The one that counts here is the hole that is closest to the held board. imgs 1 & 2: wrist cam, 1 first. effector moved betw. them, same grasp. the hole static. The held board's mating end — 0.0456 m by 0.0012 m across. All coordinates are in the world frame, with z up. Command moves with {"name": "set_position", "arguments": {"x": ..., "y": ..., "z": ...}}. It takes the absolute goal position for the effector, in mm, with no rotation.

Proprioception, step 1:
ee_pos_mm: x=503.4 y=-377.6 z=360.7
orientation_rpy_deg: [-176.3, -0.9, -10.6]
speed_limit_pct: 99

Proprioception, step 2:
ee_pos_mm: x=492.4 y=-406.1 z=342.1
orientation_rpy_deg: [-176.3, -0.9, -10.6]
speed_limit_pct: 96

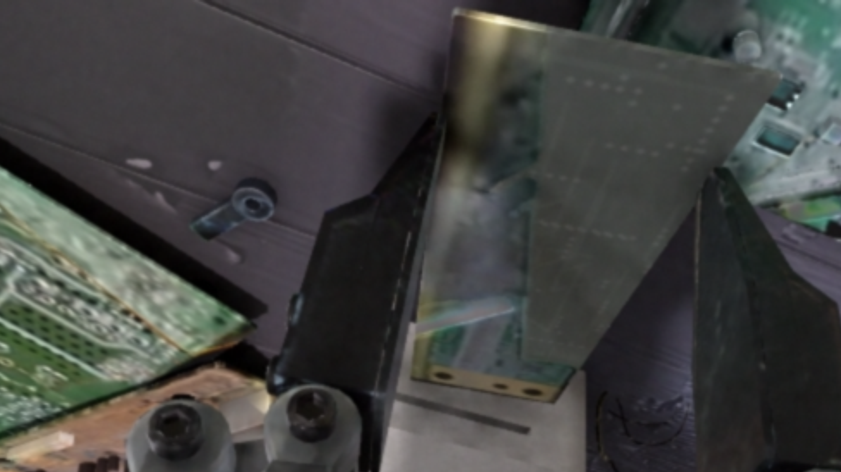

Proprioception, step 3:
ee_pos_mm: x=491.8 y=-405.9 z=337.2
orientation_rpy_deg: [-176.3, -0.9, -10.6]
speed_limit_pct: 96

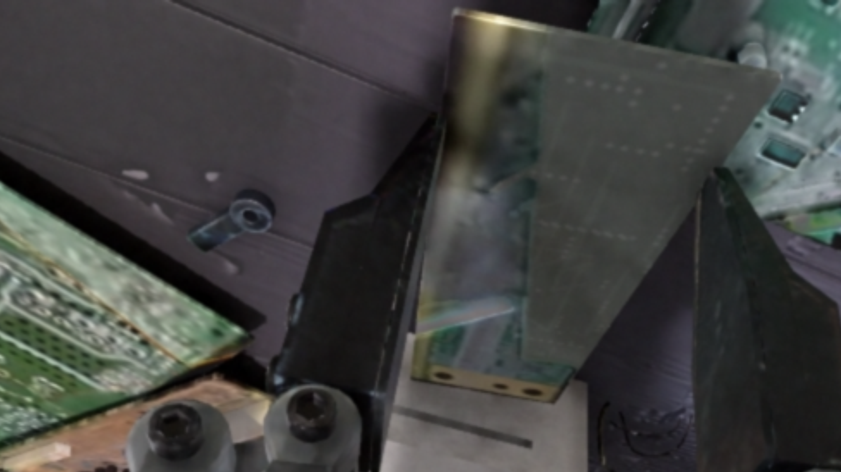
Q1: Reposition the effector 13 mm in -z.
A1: {"name": "set_position", "arguments": {"x": 491.8, "y": -405.9, "z": 324.2}}
